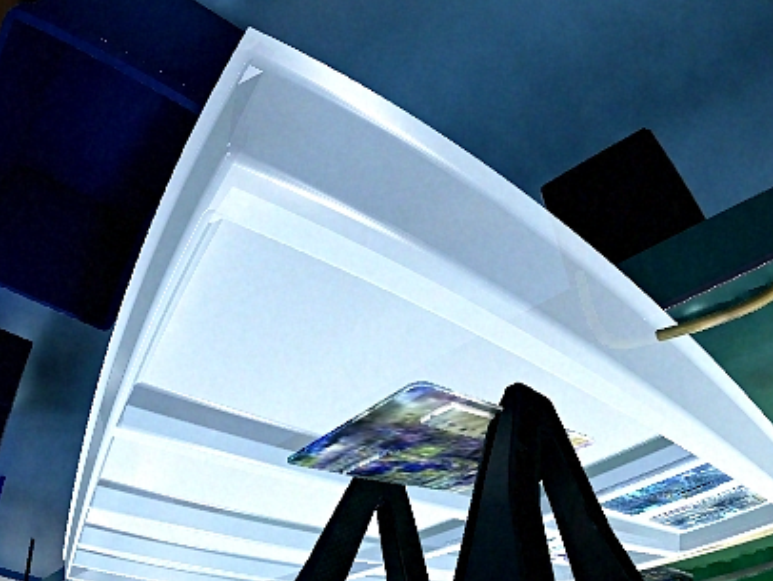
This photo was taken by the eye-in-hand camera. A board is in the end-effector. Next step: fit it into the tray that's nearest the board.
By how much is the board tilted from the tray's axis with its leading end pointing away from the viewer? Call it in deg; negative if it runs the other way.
-5
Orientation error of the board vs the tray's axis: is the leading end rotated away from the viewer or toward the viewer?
Toward
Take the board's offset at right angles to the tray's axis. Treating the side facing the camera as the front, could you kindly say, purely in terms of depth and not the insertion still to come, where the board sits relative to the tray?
In front of it
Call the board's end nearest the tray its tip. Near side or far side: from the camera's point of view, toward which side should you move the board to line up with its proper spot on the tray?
Far side
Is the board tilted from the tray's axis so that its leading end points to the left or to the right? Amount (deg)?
Left, 1 degree
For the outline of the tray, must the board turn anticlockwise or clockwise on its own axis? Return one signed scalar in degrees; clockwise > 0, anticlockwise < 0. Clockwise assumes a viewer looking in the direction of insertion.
-1
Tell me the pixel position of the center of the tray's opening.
(444, 447)
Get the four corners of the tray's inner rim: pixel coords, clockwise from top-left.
(209, 213), (700, 458), (521, 524), (114, 426)
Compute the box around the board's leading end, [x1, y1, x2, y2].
[283, 377, 598, 490]
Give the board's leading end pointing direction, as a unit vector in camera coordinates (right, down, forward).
[-0.04, -0.92, 0.38]
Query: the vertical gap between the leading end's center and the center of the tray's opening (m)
0.004 m
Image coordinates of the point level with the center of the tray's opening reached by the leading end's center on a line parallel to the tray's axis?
(442, 435)
